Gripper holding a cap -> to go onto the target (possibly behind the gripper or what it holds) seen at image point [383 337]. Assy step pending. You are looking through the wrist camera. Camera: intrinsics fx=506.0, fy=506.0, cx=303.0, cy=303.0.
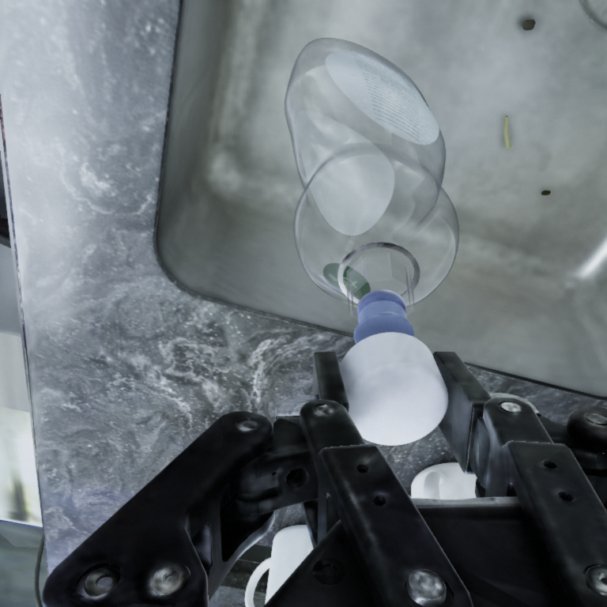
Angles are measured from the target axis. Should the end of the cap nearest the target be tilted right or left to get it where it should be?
right

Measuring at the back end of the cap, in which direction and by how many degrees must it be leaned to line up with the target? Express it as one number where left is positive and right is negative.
+7°

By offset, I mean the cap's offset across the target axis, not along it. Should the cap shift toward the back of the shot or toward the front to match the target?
Toward the front

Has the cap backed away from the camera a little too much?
Yes

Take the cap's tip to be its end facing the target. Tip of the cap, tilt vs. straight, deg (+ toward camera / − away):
-13°

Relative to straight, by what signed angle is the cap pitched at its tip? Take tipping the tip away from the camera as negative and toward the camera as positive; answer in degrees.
-13°

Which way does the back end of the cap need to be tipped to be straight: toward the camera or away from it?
The back end needs to be tipped away from the camera.
